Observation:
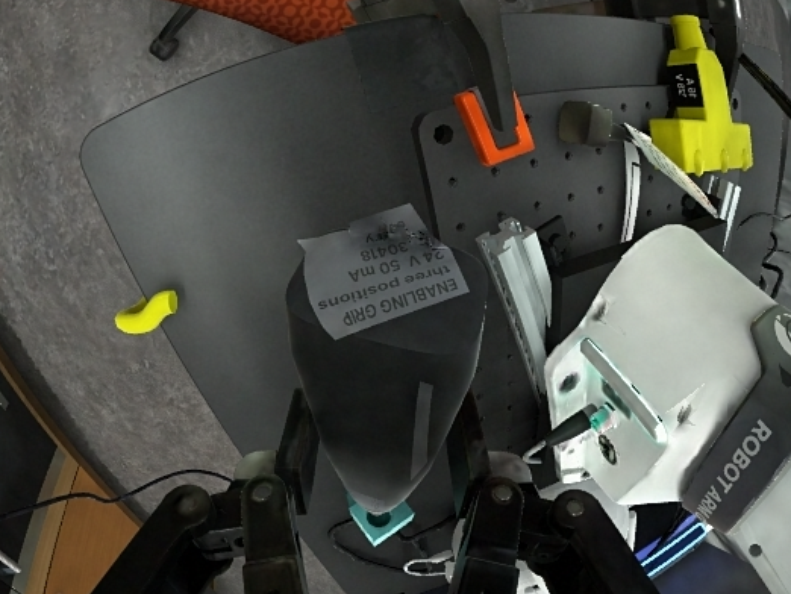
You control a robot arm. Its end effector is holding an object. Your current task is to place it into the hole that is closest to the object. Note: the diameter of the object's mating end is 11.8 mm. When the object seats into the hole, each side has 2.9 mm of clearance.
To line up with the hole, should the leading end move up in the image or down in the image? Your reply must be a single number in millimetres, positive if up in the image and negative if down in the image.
-2.7
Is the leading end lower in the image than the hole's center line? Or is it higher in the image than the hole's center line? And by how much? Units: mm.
Higher, 2.7 mm
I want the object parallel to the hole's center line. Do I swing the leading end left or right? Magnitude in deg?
Right, 1°
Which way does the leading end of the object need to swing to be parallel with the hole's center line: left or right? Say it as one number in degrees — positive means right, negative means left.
1
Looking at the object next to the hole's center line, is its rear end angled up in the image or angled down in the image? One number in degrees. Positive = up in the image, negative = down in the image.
1
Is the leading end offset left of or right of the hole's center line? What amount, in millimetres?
Left, 1.3 mm
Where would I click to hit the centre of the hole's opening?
(378, 515)
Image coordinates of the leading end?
(376, 508)
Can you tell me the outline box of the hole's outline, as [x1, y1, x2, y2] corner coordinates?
[365, 502, 391, 527]
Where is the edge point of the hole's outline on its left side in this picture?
(365, 515)
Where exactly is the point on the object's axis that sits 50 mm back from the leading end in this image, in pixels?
(378, 489)
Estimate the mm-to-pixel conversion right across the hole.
1.5
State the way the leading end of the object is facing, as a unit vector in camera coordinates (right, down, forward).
[0.06, 0.57, 0.82]
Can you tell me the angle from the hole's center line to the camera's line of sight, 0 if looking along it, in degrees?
10°
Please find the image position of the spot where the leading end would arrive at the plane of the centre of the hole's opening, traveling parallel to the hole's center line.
(376, 511)
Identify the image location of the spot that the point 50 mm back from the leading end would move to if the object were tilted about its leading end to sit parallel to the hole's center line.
(376, 491)
